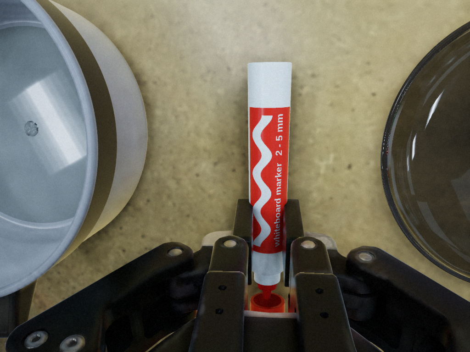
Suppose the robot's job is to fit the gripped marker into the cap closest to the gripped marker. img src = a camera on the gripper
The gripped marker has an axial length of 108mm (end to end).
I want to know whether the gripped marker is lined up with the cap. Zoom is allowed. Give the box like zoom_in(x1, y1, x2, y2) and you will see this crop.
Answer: zoom_in(210, 210, 330, 330)
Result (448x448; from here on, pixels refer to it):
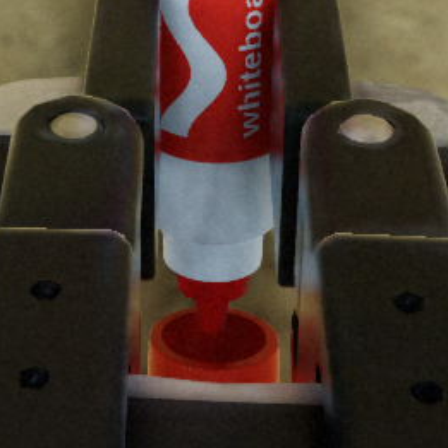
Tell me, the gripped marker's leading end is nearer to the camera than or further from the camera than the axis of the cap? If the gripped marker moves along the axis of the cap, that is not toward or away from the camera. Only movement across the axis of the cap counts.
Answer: Further
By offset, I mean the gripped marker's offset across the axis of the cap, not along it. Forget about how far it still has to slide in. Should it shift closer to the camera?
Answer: Yes
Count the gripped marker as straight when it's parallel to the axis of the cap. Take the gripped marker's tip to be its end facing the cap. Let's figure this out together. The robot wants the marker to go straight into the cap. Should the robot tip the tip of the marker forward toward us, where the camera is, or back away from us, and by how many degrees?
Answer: Forward toward us, 4 degrees.
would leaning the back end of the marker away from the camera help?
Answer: yes
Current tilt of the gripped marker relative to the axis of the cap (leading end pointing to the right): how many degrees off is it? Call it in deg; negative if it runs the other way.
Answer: 0
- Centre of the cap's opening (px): (213, 336)
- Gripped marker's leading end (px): (211, 326)
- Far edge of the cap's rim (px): (214, 311)
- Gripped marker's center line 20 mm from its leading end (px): (213, 184)
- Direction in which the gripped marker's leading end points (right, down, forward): [0.01, 0.97, 0.25]
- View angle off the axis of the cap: 62°
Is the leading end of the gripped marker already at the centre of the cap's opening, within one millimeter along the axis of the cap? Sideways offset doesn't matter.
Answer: Yes
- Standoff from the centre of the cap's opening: 0.5 mm
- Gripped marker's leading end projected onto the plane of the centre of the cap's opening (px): (211, 329)
